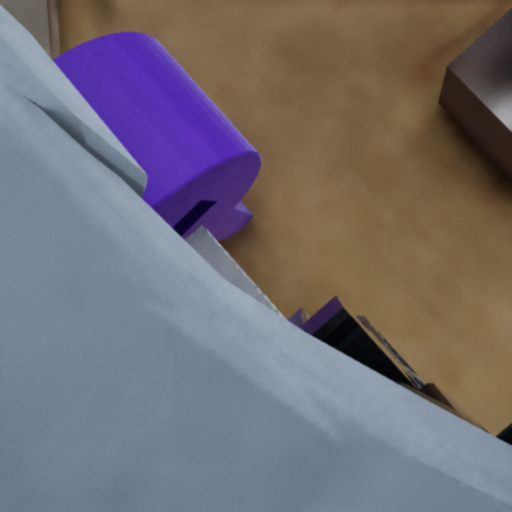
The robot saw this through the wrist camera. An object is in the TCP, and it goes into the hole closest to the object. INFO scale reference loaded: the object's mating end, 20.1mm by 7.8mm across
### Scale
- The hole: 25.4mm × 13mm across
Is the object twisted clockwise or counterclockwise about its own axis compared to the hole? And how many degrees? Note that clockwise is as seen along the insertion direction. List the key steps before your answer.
Across its leading end, its midline runs from (146, 276) to (202, 225)
Matched to the hole, that would run from (149, 276) to (200, 224)
So it's rolled about 13° clockwise
Answer: clockwise, 13°
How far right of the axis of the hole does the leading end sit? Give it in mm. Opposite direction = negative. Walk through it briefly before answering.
Leading end at (174, 251), hole at (176, 232)
Gap along the axis ≈ 4.1 mm
Pushed straight in, it lands at (164, 239)
Its miss has a component of 13.2 px left
Scale that way ≈ 3.79 px/mm
Offset = 13.2 / 3.79 = 3.5 mm
Answer: -3.5
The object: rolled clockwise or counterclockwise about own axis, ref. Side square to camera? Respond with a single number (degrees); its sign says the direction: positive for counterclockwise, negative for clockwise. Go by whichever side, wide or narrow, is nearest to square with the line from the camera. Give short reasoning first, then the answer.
Across its leading end, its midline runs from (146, 276) to (202, 225)
Square to the camera, that would run from (144, 275) to (203, 226)
So it's rolled about 7° counterclockwise
Answer: +7
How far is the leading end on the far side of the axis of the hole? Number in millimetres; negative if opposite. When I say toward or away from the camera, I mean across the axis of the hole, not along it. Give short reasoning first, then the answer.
Leading end at (174, 251), hole at (176, 232)
Gap along the axis ≈ 4.1 mm
Pushed straight in, it lands at (164, 239)
Its miss has a component of 2.4 px towards the camera
Scale that way ≈ 0.9 px/mm
Offset = 2.4 / 0.9 = 2.7 mm
Answer: -2.7
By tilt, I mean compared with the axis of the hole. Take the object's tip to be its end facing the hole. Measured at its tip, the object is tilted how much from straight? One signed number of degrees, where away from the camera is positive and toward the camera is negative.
+4°
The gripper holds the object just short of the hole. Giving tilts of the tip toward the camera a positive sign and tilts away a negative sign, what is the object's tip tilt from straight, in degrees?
-4°
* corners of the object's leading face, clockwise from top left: (141, 274), (199, 223), (206, 228), (150, 277)
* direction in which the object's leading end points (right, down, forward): [-0.65, -0.74, 0.18]
